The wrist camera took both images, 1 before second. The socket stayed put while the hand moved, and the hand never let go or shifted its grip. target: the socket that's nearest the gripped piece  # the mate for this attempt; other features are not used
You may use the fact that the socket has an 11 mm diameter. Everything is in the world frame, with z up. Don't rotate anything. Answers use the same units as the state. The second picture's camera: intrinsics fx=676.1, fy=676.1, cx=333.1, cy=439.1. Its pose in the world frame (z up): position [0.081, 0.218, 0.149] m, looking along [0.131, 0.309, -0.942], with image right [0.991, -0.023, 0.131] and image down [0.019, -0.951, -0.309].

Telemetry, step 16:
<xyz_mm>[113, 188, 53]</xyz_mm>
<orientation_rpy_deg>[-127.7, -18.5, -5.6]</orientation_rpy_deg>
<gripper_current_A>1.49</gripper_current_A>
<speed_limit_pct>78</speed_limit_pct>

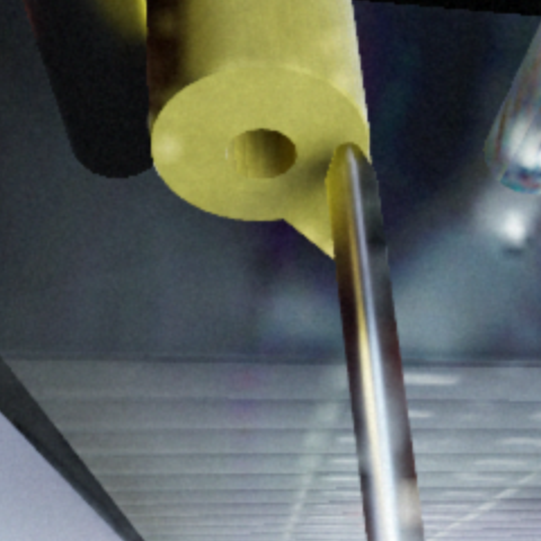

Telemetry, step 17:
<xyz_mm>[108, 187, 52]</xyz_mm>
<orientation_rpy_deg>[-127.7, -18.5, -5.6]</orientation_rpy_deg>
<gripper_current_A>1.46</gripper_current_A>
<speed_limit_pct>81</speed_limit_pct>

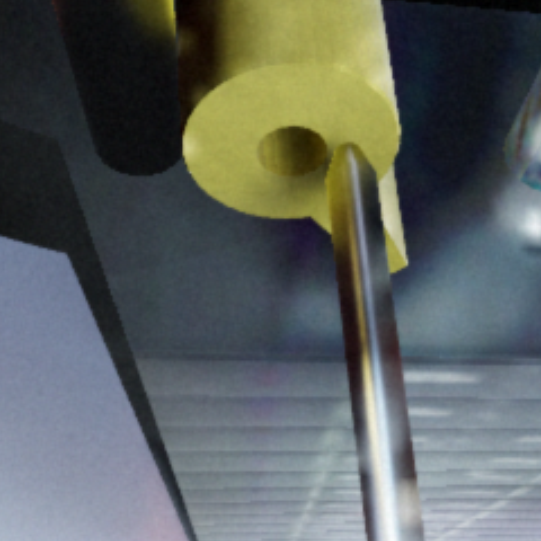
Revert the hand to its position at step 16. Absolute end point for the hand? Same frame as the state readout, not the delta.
[113, 188, 53]

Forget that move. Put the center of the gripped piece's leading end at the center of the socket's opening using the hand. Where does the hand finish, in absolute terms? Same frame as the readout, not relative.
[100, 188, 50]
